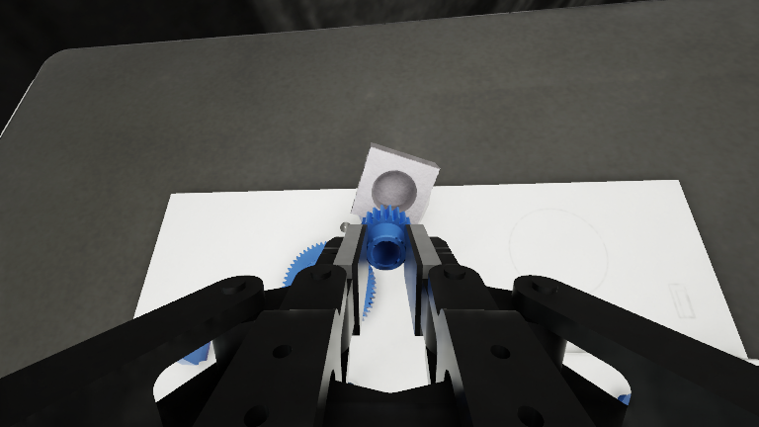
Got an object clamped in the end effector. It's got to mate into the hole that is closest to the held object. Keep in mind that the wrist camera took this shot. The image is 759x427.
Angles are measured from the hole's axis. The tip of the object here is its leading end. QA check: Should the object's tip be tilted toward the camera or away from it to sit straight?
The tip should be tilted 4° away from the camera.
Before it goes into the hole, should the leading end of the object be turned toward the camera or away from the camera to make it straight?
away
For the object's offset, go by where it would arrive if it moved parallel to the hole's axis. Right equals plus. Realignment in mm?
5.4 mm
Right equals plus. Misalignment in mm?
-5.4 mm
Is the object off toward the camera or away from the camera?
away from the camera
